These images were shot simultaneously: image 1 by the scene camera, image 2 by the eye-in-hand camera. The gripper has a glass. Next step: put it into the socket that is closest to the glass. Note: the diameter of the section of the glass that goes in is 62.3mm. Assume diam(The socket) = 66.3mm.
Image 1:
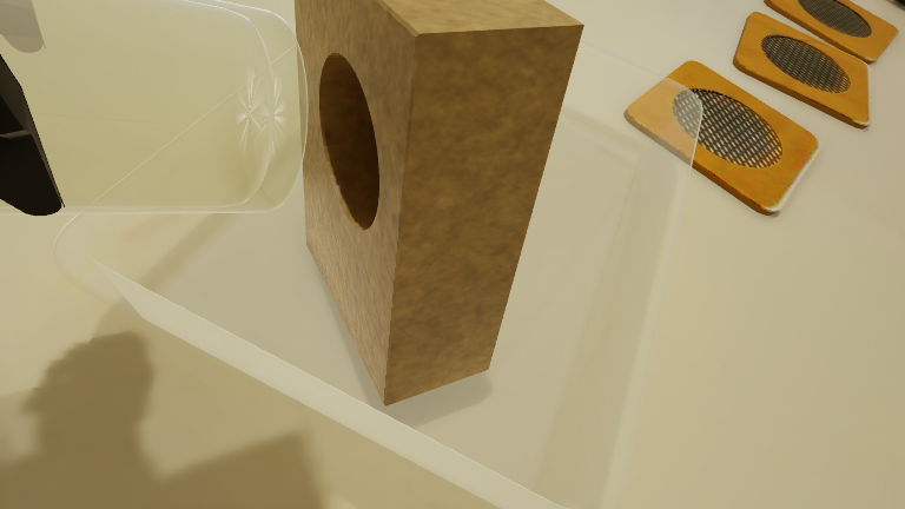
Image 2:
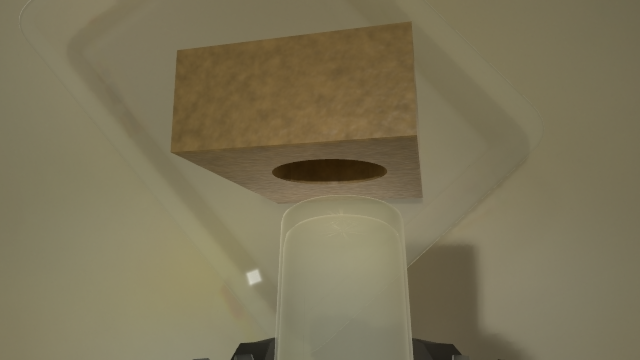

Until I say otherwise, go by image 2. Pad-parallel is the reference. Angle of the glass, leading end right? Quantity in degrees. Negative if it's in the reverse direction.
0
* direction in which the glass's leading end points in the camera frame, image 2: [0.01, -0.90, 0.44]
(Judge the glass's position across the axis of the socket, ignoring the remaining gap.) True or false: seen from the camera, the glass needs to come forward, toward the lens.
False
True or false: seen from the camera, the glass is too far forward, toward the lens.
True
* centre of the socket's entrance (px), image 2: (329, 173)
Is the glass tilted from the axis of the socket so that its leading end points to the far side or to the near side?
far side
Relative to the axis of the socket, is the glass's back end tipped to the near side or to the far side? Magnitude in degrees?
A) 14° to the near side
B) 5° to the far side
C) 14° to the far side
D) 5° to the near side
A
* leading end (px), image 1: (274, 116)
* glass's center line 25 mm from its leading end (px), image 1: (191, 108)
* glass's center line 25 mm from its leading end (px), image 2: (342, 263)
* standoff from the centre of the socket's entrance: 28.2 mm
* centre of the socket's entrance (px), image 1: (346, 144)
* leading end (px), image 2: (341, 216)
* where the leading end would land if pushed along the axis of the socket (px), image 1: (357, 107)
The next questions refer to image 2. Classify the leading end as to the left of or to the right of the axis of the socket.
right
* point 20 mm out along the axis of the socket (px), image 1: (294, 152)
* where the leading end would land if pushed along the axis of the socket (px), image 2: (341, 163)
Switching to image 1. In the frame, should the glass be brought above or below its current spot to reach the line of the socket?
Below
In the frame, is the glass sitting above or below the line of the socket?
Above
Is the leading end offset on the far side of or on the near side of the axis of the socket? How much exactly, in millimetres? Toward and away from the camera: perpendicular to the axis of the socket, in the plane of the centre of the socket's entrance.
near side, 20.1 mm
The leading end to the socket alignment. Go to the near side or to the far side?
far side
